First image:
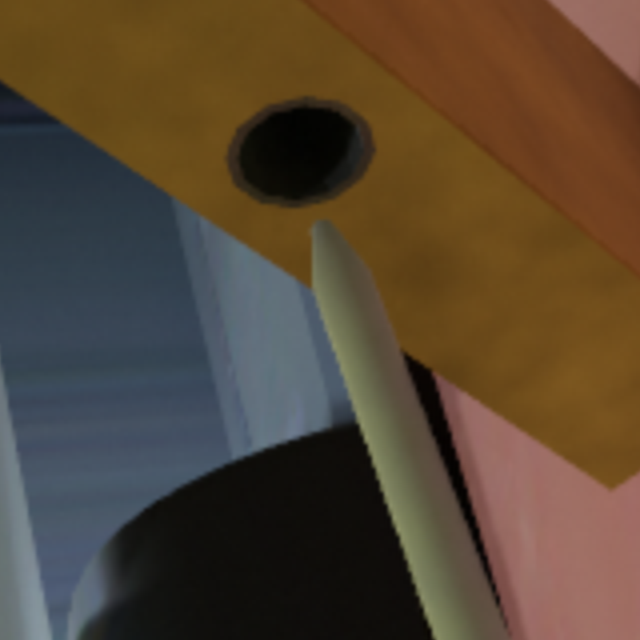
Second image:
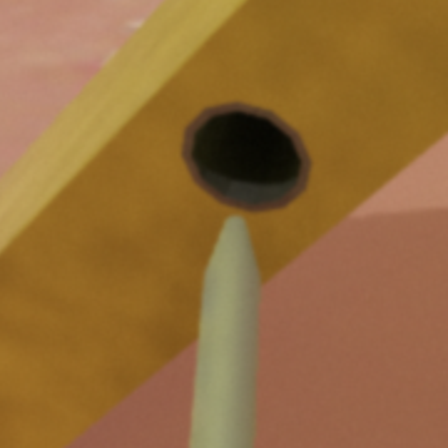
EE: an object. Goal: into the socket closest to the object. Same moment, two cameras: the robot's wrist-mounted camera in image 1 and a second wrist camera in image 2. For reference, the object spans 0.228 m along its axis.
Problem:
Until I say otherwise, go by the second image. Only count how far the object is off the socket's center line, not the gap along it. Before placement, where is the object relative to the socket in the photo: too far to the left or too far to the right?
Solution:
It's too far to the right.
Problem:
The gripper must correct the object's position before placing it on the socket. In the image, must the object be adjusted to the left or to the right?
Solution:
To the left
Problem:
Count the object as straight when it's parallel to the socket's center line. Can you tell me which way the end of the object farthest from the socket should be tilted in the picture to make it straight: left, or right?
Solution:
Left
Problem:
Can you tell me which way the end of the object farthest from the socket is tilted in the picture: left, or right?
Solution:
Right
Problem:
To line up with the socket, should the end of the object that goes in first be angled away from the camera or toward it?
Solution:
toward
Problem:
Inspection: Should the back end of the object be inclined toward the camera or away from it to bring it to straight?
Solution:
The back end should be inclined 7° away from the camera.
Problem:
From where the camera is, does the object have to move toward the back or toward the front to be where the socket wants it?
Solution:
back
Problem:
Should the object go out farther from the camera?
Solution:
Yes
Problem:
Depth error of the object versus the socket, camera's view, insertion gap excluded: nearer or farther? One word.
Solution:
nearer
